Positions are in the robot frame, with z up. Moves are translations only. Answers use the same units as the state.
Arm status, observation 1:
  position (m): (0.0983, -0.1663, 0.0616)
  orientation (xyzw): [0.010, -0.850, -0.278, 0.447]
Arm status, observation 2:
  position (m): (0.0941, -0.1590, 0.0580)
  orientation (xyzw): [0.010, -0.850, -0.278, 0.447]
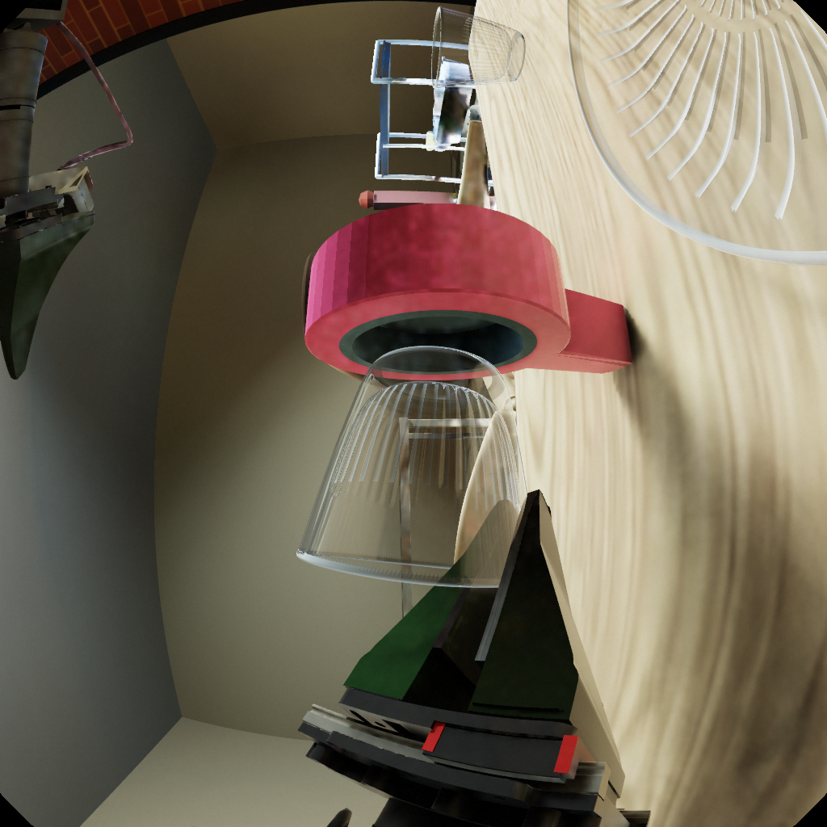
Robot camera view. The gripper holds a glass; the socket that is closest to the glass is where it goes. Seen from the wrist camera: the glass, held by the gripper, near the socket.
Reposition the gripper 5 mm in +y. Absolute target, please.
(0.0941, -0.1540, 0.0580)
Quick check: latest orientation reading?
[0.010, -0.850, -0.278, 0.447]
